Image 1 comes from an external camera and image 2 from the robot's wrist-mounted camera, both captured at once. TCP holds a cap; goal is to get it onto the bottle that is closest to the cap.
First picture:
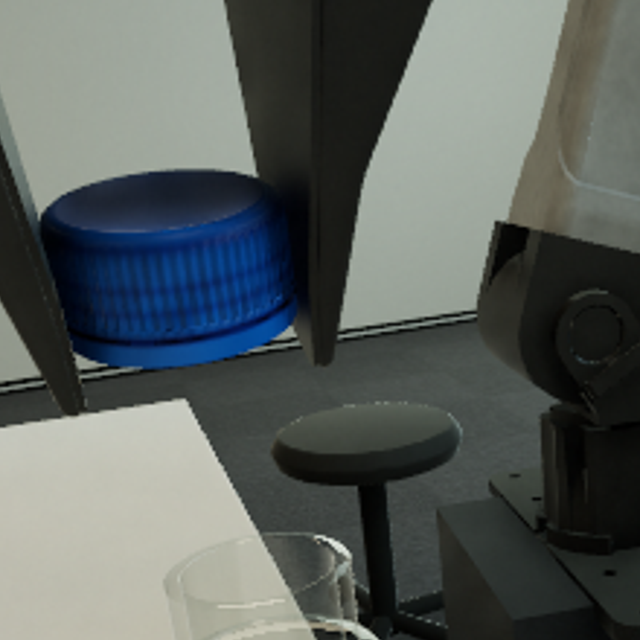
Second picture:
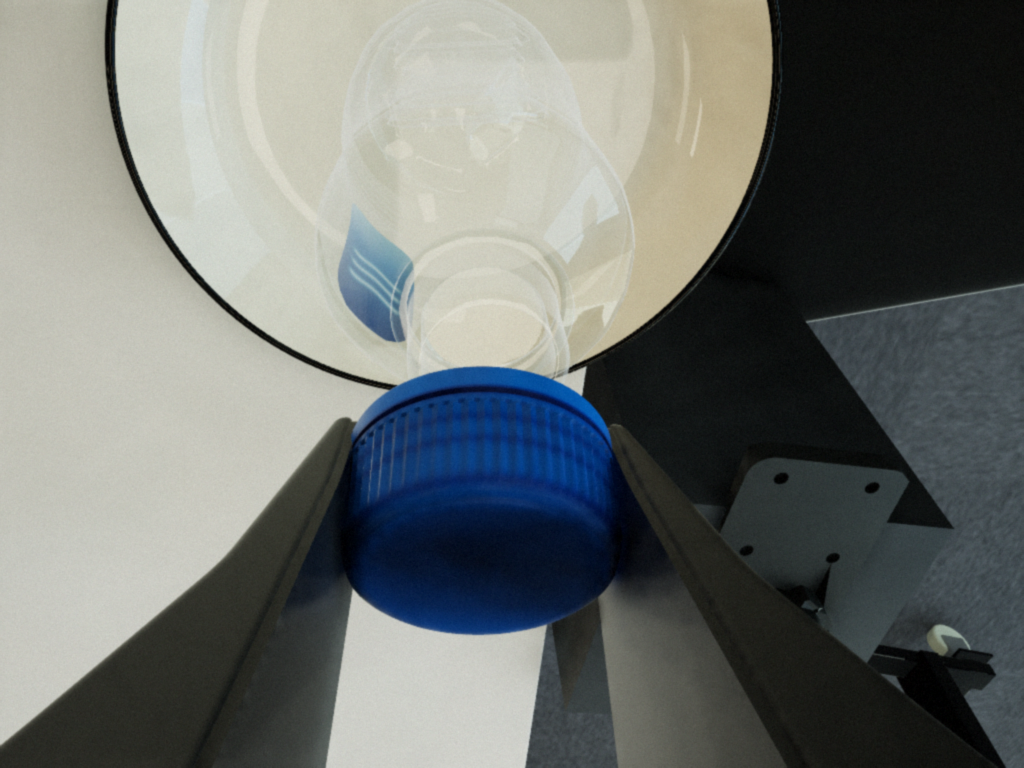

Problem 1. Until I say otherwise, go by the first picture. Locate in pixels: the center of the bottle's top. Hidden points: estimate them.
(257, 566)

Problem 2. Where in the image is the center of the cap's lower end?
(182, 318)

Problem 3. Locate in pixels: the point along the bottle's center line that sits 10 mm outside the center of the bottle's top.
(247, 501)

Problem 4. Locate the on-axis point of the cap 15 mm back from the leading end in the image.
(163, 210)

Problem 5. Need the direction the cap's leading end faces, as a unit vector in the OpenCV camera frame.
[0.03, 0.84, 0.54]

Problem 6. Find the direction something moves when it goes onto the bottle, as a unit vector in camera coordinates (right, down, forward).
[0.08, 0.93, 0.35]

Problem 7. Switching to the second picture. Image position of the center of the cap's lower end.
(480, 455)

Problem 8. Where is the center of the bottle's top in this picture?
(488, 365)

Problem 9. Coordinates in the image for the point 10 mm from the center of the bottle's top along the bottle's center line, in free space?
(493, 401)

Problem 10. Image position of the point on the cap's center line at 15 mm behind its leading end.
(481, 562)

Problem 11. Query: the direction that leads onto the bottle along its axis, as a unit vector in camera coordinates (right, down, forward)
[-0.09, -0.57, 0.82]

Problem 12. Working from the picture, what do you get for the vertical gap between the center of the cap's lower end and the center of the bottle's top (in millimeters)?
35 mm

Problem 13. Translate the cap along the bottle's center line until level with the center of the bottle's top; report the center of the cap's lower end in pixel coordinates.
(468, 314)

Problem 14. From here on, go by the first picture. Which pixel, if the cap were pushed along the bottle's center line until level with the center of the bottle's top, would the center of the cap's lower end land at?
(221, 548)

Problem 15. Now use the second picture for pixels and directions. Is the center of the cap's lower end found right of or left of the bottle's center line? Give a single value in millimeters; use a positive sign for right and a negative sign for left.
-2

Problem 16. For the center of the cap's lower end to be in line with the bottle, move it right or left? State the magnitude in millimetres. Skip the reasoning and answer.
right, 2 mm

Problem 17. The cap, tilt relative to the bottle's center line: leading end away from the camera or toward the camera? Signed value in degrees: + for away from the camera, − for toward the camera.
-12

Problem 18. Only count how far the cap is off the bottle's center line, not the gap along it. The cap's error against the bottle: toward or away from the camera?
Toward

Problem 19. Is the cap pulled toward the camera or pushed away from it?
pulled

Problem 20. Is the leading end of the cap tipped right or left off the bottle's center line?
right
